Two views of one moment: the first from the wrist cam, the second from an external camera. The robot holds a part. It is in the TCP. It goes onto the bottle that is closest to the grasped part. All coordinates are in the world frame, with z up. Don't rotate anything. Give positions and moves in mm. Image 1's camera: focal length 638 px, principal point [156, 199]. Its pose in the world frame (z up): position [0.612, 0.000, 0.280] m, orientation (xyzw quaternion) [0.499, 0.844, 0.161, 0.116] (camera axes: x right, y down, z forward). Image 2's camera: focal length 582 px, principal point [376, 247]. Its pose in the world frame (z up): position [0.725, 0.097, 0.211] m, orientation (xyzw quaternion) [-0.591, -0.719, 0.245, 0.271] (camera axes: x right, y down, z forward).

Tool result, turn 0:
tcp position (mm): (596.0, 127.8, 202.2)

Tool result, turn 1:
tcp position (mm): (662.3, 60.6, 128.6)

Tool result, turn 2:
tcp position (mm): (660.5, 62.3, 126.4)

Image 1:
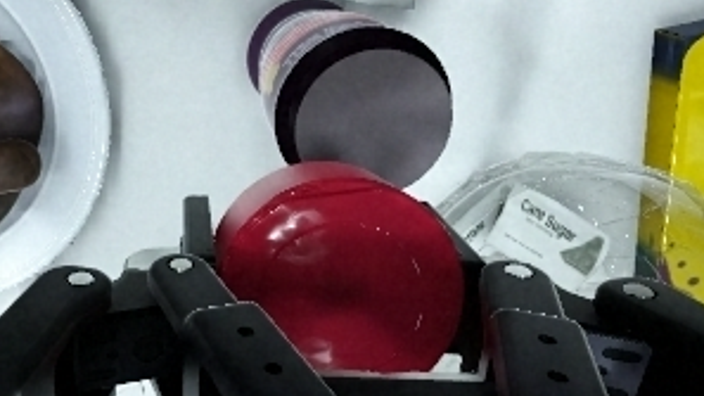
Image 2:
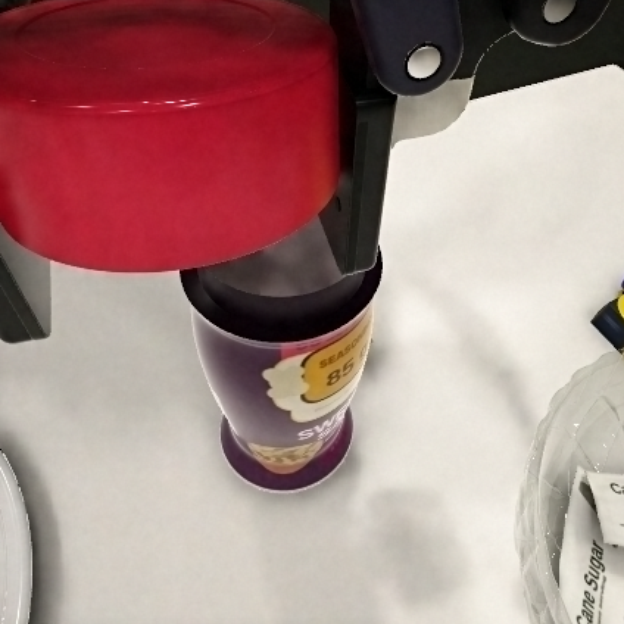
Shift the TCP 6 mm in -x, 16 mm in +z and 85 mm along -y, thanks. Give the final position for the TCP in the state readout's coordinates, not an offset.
(654.5, -22.7, 142.4)
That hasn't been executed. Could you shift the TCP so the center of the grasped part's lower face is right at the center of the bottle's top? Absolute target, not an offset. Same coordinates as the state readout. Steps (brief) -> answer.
Now at (660.5, 62.3, 126.4)
Move by (-29.4, 7.7, -38.9)
x: 660.5 - 29.4 = 631.1
y: 62.3 + 7.7 = 70.0
z: 126.4 - 38.9 = 87.5
Answer: (631.1, 70.0, 87.5)
